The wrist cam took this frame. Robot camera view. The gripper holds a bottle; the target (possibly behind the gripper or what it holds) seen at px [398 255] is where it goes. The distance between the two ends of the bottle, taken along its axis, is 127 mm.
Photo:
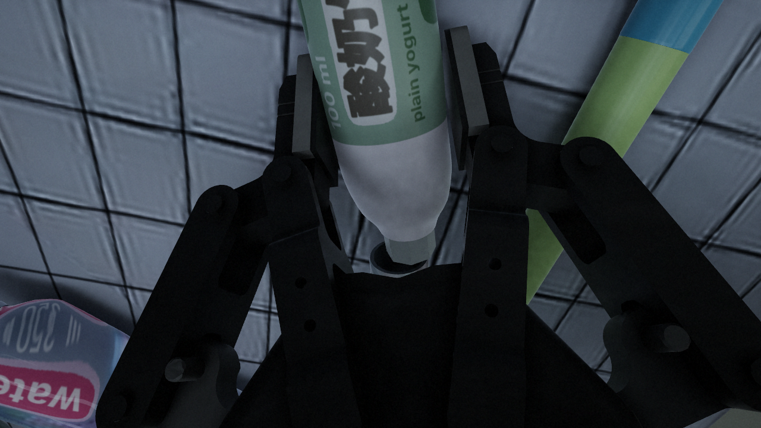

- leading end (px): x=411, y=248
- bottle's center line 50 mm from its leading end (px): x=391, y=132
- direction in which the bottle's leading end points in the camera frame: [0.18, 0.83, 0.54]
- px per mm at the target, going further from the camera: 1.5
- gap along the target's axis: 5.1 mm
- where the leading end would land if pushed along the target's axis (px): x=411, y=258
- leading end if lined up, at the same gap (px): x=398, y=245
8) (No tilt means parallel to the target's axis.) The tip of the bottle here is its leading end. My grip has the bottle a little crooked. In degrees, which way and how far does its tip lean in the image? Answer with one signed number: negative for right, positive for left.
-5°
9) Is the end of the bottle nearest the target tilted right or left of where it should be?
right
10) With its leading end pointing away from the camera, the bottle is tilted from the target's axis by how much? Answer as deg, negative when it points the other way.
2
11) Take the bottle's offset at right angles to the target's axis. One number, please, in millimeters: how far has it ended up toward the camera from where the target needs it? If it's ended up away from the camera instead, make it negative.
+2.6 mm
